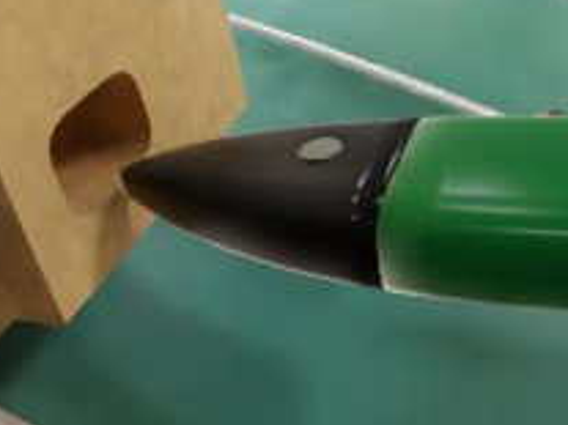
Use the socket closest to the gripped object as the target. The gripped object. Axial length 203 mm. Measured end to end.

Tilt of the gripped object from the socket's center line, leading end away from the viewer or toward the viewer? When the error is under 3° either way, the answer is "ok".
away
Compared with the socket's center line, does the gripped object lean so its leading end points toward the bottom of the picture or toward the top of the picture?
up
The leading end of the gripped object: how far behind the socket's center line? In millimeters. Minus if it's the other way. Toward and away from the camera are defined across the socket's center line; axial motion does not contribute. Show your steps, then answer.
Leading end at (123, 179), socket at (105, 140)
Gap along the axis ≈ 1.1 mm
Pushed straight in, it lands at (116, 179)
Its miss has a component of 9.2 px away from the viewer
Scale that way ≈ 4.48 px/mm
Offset = 9.2 / 4.48 = 2.1 mm
So: 2.1
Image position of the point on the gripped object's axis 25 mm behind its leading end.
(295, 191)
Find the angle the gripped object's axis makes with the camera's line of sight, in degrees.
49
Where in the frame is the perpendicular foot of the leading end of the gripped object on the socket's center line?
(112, 140)
